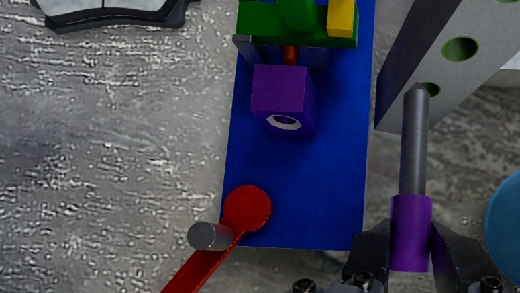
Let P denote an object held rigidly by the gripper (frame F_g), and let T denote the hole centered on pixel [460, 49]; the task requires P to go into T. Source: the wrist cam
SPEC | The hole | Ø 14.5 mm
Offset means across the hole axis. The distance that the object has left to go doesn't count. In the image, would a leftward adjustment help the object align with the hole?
No
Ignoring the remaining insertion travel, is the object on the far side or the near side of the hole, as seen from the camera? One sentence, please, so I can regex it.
It is on the far side.
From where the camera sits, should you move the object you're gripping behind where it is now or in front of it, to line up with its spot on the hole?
In front
